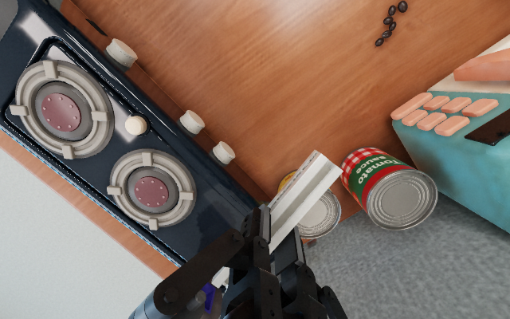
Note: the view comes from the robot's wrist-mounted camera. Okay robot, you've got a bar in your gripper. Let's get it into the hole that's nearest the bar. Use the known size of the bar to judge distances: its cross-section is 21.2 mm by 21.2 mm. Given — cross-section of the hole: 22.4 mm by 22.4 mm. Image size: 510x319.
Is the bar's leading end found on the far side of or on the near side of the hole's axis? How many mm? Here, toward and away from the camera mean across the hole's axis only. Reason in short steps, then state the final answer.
Leading end at (224, 281), hole at (202, 292)
Gap along the axis ≈ 32.1 mm
Pushed straight in, it lands at (198, 300)
Its miss has a component of 7.1 px to the near side
Scale that way ≈ 0.84 px/mm
Offset = 7.1 / 0.84 = 8.5 mm
Final answer: near side, 8.5 mm
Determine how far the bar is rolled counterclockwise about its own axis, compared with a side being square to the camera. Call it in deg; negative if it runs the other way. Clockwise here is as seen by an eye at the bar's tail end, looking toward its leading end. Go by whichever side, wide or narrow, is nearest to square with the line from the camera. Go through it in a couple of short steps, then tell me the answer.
Across its leading end, its midline runs from (214, 274) to (234, 288)
Square to the camera, that would run from (215, 271) to (233, 290)
So it's rolled about 19° counterclockwise
Final answer: 19
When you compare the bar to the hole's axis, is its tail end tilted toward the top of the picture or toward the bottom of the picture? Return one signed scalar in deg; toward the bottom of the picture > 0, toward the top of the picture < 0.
-11
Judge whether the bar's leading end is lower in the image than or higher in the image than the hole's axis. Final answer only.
lower
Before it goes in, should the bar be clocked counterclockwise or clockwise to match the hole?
counterclockwise
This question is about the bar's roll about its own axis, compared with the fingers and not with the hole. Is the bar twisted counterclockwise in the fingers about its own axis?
no
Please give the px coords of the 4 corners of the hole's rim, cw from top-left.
(197, 275), (214, 289), (209, 311), (190, 296)
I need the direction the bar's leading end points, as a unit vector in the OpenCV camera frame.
[-0.61, 0.77, 0.17]
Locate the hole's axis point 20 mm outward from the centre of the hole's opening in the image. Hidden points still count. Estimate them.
(217, 281)
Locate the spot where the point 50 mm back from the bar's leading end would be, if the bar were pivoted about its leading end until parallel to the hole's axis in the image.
(267, 248)
